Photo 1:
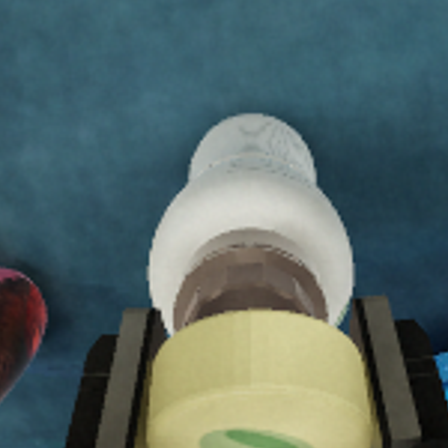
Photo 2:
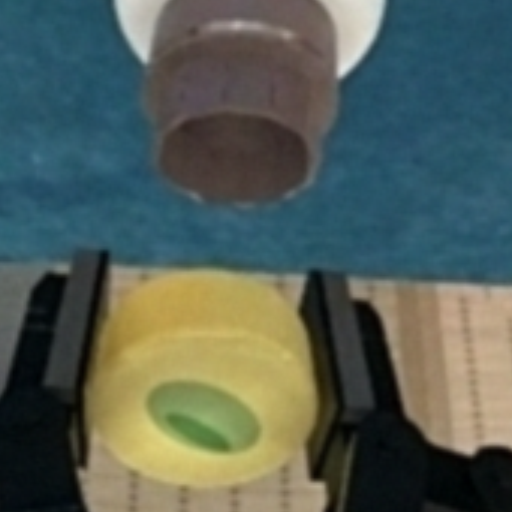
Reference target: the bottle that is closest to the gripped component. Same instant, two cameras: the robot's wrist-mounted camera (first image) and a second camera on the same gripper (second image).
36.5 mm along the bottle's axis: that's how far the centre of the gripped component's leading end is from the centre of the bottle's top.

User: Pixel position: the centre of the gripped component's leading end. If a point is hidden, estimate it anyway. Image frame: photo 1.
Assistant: [257, 371]

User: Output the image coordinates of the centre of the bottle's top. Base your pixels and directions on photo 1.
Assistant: [250, 345]

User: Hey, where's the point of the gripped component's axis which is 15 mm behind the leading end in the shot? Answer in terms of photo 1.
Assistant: [259, 437]

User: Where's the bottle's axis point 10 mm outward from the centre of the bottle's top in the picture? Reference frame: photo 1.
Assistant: [250, 363]

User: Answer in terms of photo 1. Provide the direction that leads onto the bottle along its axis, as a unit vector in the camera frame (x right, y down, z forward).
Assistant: [-0.02, -0.08, 1.00]

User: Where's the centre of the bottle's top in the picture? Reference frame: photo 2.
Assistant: [235, 161]

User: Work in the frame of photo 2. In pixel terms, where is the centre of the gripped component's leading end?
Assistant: [204, 351]

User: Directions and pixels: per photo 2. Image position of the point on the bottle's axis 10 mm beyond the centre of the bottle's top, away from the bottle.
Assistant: [231, 203]

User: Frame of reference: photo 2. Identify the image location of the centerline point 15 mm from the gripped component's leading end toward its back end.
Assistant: [204, 407]

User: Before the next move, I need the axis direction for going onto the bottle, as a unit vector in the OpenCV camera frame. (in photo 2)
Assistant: [0.01, -0.90, 0.43]

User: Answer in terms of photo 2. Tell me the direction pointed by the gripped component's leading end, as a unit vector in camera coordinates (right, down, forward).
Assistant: [-0.10, -0.61, 0.78]

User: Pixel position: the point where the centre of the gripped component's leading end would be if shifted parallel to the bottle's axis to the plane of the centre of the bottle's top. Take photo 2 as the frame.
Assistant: [216, 191]

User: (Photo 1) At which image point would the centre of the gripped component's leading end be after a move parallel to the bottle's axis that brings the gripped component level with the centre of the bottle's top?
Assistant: [257, 301]

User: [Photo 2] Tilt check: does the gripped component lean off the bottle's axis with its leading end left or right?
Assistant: Left

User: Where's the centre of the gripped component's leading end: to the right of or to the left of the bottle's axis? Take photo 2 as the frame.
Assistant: Left

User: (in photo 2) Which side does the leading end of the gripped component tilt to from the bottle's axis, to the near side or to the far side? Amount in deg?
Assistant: Far side, 27 deg

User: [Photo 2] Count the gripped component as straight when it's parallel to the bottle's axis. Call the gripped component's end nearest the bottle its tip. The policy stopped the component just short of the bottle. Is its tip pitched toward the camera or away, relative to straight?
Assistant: Its tip is pitched away from the camera.

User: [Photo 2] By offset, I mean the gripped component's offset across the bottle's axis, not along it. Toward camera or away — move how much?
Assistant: 11 mm toward the camera.

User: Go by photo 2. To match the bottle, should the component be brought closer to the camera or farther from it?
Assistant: Closer
